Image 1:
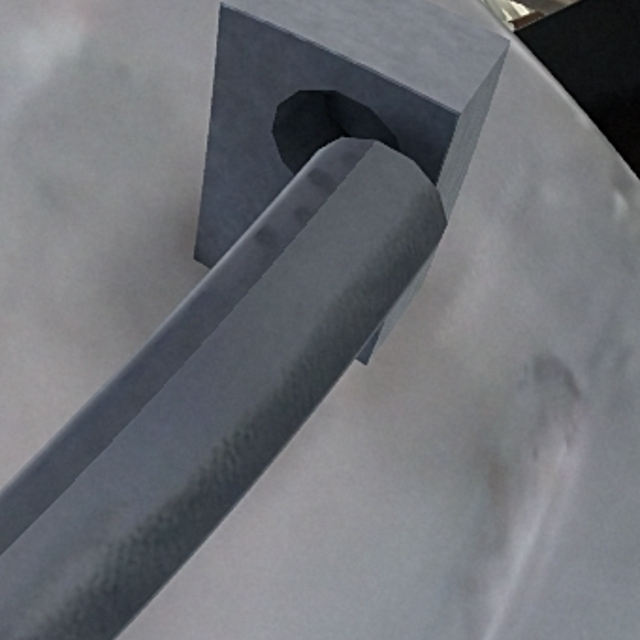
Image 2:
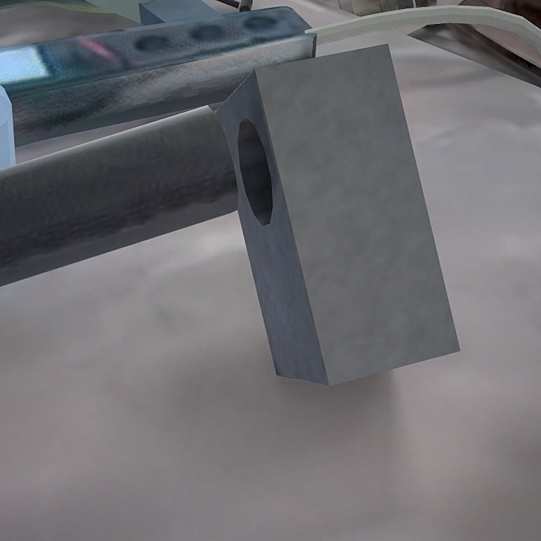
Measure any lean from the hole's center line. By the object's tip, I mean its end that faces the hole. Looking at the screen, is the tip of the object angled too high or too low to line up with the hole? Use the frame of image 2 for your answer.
Too high

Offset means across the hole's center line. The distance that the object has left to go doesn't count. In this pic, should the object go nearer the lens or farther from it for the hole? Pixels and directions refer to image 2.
Farther

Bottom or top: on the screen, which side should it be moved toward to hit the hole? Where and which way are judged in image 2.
bottom

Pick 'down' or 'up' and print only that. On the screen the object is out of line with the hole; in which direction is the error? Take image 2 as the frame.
up

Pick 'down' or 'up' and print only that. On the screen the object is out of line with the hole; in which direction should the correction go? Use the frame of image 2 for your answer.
down
